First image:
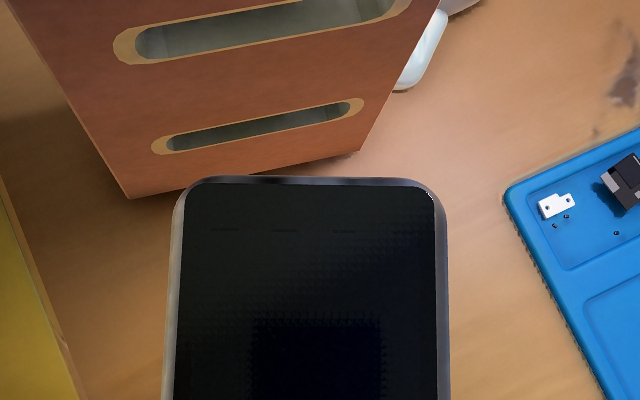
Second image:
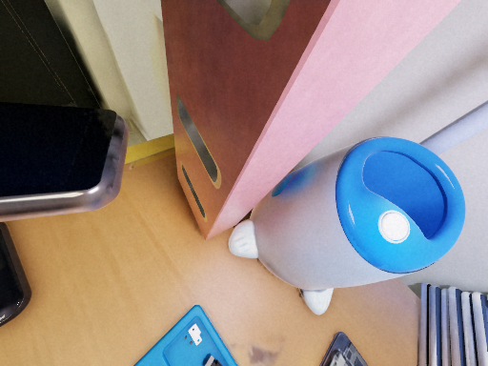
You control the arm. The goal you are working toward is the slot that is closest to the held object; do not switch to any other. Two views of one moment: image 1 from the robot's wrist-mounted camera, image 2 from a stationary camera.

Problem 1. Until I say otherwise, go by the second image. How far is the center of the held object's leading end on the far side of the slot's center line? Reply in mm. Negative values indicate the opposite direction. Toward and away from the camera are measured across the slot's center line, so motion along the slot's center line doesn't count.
0.0
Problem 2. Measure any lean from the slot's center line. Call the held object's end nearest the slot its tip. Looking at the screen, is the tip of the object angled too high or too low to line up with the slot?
Too low
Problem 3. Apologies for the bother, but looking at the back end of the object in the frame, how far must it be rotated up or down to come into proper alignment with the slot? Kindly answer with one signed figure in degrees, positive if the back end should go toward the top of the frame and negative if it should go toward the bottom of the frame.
-10°
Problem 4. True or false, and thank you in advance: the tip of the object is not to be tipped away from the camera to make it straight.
False
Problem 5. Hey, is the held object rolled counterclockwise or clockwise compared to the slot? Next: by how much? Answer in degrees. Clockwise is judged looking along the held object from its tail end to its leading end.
6° counterclockwise
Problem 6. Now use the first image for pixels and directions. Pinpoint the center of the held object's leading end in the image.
(310, 177)
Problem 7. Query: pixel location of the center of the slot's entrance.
(268, 23)
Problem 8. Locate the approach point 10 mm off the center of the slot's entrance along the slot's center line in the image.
(282, 75)
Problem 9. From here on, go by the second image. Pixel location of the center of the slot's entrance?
(195, 139)
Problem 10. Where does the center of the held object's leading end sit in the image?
(124, 153)
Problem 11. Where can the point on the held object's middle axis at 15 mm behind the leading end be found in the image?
(72, 153)
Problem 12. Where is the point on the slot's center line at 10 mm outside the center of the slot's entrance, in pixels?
(174, 143)
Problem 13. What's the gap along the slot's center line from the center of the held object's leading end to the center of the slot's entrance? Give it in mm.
28.6 mm
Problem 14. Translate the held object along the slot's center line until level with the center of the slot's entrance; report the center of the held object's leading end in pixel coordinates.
(196, 140)
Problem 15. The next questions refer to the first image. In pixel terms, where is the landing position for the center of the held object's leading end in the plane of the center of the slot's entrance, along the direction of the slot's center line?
(270, 24)
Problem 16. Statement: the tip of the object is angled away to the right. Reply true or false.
true
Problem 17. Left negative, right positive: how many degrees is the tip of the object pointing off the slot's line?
15°
